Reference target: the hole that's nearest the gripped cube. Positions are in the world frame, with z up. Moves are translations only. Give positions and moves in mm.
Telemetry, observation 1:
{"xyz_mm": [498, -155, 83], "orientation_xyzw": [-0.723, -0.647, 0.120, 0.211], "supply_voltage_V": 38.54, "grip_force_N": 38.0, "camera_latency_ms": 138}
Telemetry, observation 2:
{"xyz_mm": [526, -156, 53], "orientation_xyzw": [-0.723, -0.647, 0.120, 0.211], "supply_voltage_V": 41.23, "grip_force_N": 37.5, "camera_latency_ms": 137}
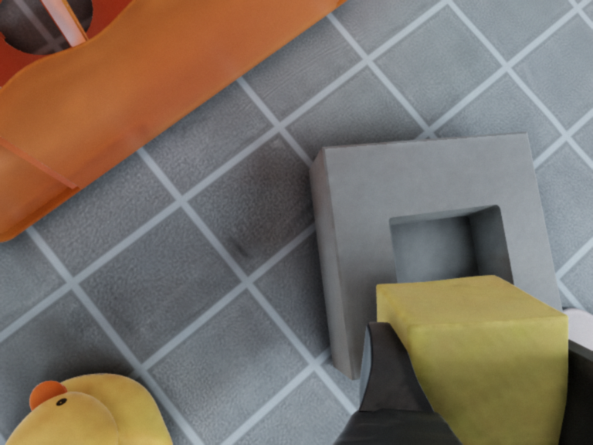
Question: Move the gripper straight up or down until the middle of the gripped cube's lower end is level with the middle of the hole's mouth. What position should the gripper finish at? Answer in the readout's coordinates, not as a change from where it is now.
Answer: [526, -156, 40]

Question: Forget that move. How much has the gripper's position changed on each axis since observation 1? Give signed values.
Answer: [28, -1, -30]

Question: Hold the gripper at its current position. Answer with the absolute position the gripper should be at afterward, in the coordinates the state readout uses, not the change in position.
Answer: [526, -156, 53]
